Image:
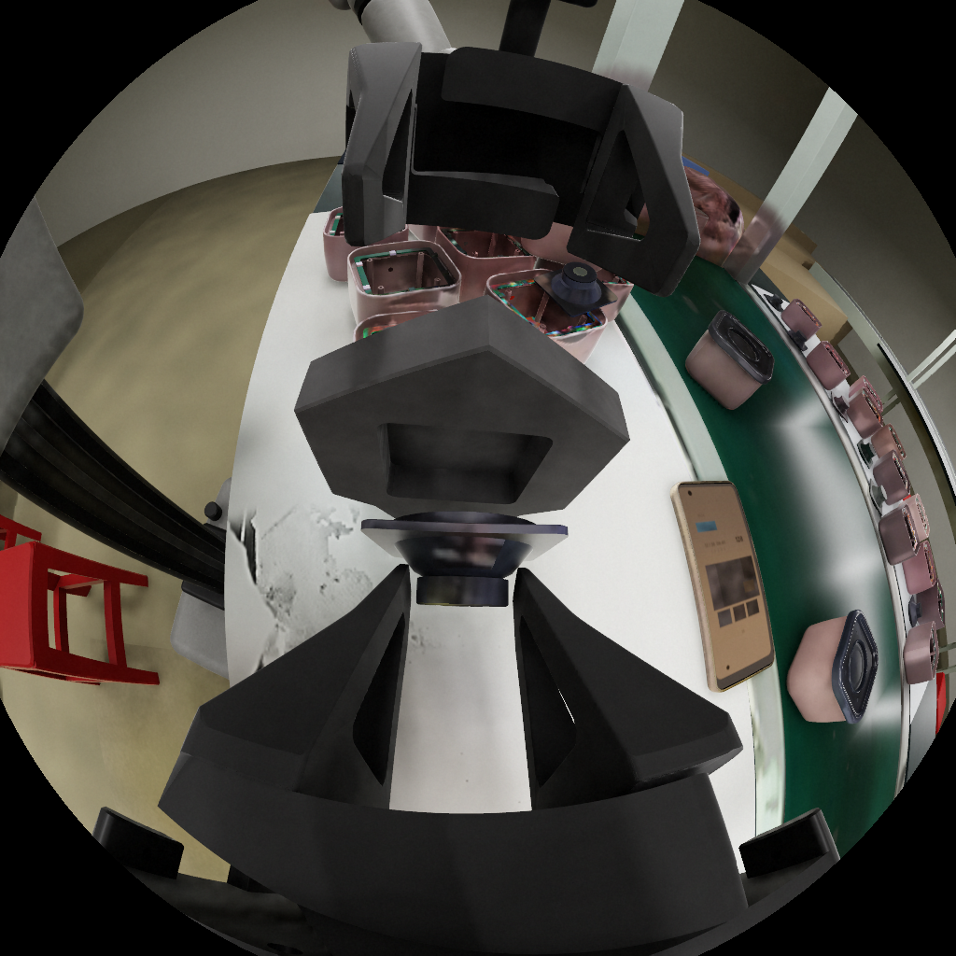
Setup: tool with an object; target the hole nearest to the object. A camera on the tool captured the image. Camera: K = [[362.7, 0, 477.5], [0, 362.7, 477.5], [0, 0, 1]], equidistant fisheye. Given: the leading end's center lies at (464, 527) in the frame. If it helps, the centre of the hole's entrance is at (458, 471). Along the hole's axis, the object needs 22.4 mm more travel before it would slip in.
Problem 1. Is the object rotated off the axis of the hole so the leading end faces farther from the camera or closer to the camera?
Closer

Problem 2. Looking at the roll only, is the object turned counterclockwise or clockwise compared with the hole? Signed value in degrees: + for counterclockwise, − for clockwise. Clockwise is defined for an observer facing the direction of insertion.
6

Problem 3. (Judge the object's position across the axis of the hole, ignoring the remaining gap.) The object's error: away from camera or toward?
Toward the camera.

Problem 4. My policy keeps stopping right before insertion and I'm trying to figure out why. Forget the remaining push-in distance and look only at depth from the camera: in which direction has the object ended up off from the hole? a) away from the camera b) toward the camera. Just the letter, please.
b

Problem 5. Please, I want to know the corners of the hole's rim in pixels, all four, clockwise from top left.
(375, 422), (556, 437), (513, 504), (387, 496)

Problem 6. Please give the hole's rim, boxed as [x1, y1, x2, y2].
[375, 422, 556, 504]

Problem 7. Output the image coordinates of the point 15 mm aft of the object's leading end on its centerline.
(462, 575)

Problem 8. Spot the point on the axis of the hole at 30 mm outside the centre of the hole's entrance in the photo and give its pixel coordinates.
(456, 554)

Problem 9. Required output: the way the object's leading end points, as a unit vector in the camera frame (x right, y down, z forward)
[0.02, -0.94, 0.35]

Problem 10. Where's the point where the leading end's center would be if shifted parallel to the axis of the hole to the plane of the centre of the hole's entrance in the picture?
(465, 464)
